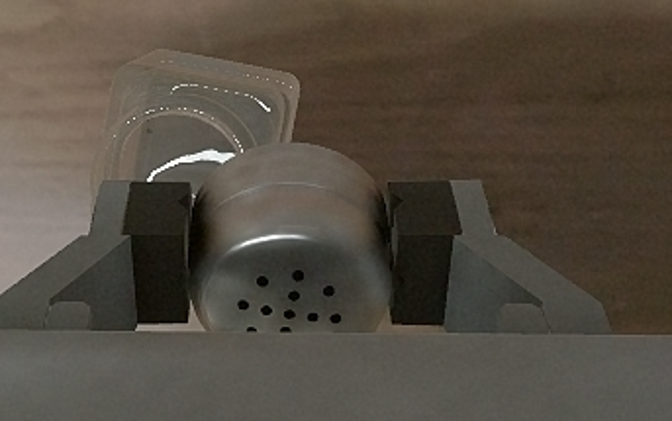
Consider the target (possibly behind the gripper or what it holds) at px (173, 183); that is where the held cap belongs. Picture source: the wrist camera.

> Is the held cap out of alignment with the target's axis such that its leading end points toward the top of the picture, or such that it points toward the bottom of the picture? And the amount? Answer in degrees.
up, 27°
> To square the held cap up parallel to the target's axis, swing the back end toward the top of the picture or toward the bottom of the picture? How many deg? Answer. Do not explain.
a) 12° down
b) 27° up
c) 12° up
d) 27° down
b
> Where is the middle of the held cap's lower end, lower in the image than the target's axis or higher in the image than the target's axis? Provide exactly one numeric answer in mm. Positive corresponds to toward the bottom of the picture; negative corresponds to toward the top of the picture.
+5.1
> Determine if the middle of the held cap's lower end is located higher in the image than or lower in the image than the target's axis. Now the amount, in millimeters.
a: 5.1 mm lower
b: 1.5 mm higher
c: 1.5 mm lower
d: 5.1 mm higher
a
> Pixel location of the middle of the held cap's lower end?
[288, 225]
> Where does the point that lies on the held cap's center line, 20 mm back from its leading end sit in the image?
[289, 303]
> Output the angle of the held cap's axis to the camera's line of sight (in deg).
36°
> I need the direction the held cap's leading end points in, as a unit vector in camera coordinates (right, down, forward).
[0.06, -0.55, 0.83]
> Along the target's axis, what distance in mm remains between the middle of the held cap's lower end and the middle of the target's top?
Hard to tell when looking along the axis: roughly 5 to 26 mm. A look from the side would settle it.
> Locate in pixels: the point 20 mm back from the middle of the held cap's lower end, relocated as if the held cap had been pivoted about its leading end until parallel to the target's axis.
[287, 248]
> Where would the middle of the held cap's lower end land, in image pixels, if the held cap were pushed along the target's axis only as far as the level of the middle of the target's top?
[289, 213]
